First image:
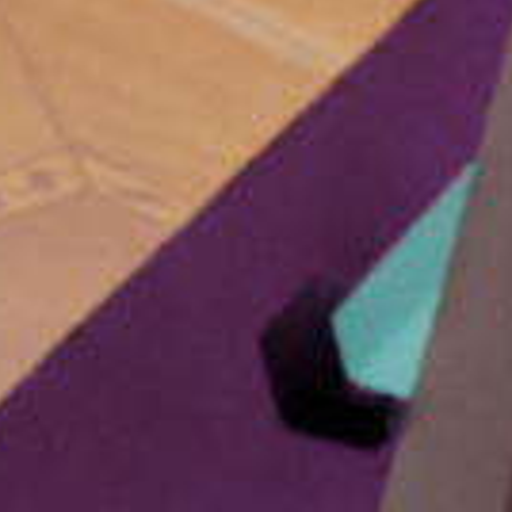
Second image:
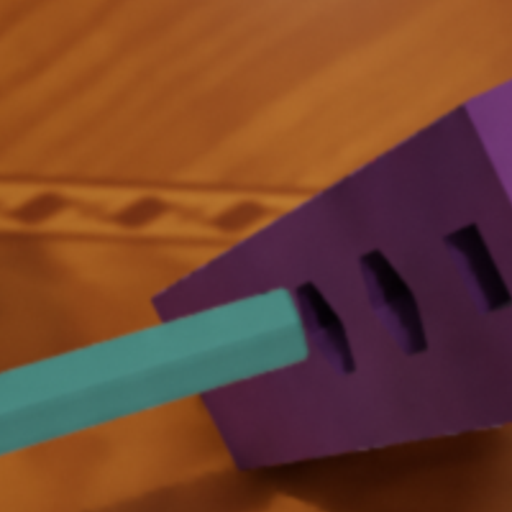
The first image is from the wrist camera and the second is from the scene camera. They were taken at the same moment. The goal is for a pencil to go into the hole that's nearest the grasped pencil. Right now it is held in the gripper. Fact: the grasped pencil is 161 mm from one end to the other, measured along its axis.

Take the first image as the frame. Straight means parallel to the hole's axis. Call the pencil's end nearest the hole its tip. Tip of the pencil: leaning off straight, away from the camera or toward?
Toward
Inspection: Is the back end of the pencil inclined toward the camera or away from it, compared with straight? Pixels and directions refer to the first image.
The back end is inclined 4° away from the camera.
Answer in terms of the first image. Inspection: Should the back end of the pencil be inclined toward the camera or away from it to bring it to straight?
The back end should be inclined 4° toward the camera.
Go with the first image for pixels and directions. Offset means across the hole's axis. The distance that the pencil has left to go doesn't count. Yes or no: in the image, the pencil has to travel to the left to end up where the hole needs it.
Yes
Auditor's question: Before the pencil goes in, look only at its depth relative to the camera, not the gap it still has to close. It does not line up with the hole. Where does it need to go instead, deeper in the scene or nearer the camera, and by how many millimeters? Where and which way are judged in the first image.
Deeper in the scene, 1.2 mm
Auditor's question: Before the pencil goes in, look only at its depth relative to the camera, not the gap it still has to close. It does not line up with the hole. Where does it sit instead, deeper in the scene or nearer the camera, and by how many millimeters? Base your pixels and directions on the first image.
Nearer the camera, 1.2 mm
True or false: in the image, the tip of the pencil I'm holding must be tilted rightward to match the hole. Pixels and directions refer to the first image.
True
